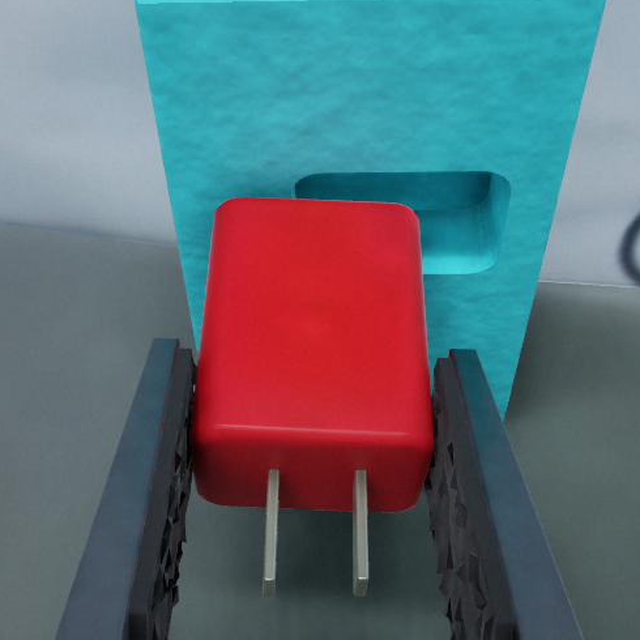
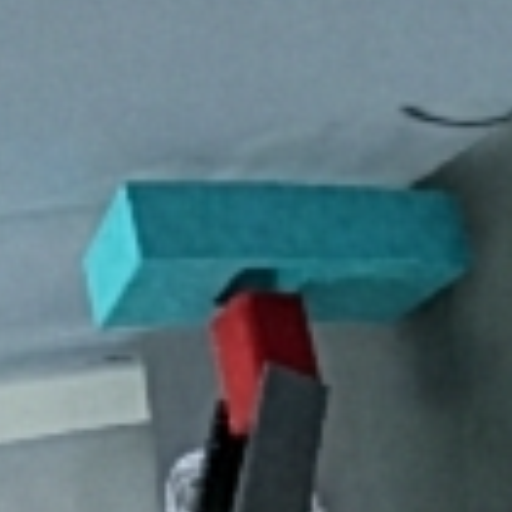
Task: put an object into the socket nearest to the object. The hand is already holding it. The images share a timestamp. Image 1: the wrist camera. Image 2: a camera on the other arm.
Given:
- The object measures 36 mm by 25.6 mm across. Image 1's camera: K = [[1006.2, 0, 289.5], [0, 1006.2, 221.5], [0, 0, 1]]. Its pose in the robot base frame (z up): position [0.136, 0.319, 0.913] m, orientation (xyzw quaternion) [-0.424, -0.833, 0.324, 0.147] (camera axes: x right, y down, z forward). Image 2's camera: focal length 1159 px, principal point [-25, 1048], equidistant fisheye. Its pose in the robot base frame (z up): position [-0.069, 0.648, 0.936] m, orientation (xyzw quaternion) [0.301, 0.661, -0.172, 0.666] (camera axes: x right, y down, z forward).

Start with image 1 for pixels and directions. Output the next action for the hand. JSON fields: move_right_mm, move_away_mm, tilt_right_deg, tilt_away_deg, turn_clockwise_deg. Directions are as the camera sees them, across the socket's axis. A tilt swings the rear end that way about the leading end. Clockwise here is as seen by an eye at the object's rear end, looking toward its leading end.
{"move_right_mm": 15.2, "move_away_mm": -1.3, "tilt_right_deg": 1, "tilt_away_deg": -1, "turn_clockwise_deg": -3}

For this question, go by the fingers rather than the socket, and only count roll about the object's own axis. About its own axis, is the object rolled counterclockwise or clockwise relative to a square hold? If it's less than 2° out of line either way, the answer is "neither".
neither

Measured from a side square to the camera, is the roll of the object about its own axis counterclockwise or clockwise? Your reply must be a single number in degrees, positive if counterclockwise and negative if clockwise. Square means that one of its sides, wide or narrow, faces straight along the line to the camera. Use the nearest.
-1
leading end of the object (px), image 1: [314, 242]
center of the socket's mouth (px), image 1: [398, 226]
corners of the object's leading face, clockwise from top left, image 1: [214, 191], [421, 199], [405, 287], [219, 280]
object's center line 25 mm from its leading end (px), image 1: [312, 358]
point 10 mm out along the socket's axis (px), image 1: [401, 269]
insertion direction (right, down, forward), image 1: [0.02, -0.75, 0.66]
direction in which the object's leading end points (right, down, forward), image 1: [0.03, -0.76, 0.65]
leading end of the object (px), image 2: [254, 306]
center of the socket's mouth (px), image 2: [262, 286]
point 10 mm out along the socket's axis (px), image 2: [267, 312]
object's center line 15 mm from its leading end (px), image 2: [262, 343]
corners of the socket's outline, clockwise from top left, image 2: [241, 266], [319, 267], [280, 304], [208, 305]
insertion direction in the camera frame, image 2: [-0.15, -0.95, -0.26]
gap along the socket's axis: 1.9 mm
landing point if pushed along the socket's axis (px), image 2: [253, 301]
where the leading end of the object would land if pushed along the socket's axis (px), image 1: [314, 233]

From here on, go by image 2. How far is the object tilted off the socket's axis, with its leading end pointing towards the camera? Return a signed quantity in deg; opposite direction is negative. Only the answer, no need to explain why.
1
